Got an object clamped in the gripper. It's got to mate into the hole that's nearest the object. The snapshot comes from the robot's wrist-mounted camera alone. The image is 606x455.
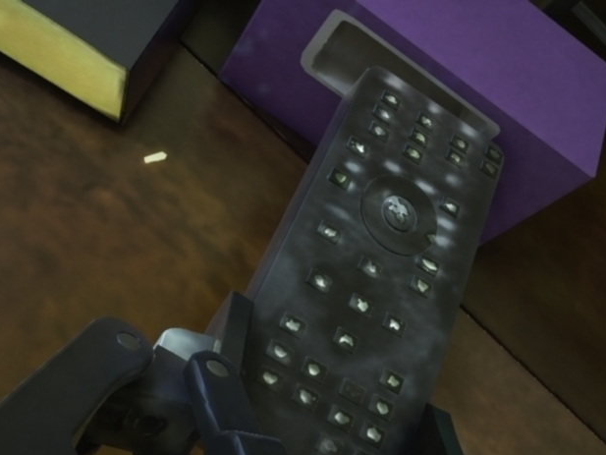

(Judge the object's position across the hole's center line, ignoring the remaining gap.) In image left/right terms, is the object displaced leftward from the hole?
No
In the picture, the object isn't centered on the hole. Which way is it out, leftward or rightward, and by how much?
Rightward, 12.9 mm
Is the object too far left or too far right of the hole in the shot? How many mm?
Right, 12.9 mm
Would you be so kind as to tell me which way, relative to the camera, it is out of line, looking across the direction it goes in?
Away from the camera
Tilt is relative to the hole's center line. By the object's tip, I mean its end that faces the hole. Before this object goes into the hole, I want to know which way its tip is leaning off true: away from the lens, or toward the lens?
Toward the lens
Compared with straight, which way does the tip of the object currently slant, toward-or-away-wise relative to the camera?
Toward the camera
